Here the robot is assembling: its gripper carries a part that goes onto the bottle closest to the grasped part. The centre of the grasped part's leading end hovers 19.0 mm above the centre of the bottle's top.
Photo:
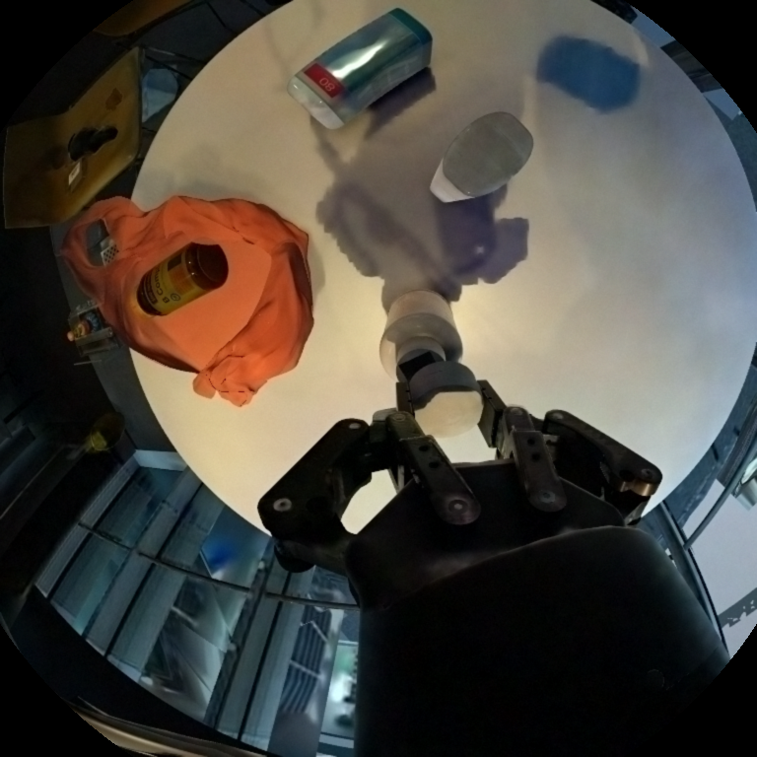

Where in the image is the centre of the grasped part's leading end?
(442, 388)

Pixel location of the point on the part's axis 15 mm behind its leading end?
(446, 408)

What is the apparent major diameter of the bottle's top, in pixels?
52 px

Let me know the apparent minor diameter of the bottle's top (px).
45 px

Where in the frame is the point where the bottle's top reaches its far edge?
(423, 393)

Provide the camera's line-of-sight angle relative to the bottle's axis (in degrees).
30 degrees

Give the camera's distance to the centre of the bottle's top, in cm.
18.7 cm

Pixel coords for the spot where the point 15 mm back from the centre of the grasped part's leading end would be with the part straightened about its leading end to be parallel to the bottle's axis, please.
(444, 404)

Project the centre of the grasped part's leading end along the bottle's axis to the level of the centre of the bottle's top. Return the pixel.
(440, 371)

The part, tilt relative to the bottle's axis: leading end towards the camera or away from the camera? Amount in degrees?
Towards, 10 degrees

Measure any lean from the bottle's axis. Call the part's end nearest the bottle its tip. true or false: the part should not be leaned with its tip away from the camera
false

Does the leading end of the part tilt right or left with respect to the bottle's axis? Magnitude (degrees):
Left, 4 degrees
